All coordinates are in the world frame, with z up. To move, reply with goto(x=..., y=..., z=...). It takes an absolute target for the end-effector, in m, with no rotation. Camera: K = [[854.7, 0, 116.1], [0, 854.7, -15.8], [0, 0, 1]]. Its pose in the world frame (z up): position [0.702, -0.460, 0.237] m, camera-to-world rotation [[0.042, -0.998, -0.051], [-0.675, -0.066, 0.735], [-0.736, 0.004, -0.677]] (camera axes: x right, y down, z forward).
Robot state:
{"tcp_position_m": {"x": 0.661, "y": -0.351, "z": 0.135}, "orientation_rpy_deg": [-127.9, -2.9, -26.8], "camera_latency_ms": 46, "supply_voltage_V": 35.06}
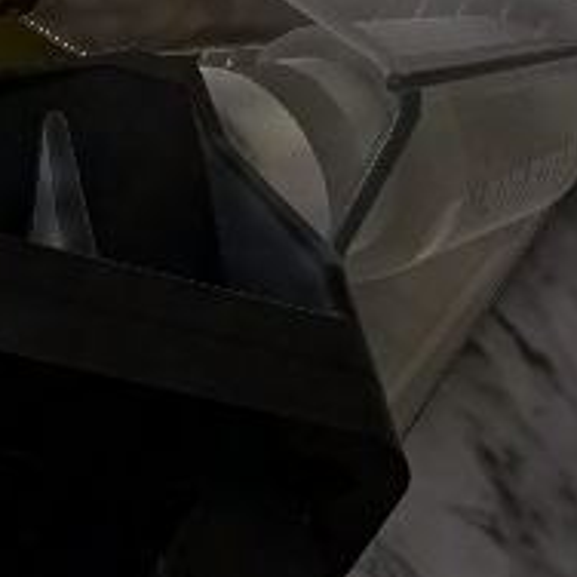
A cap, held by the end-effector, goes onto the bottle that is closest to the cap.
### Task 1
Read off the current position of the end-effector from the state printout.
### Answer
{"x": 0.661, "y": -0.351, "z": 0.135}
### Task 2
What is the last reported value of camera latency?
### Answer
46 ms
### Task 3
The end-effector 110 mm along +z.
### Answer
goto(x=0.661, y=-0.351, z=0.245)
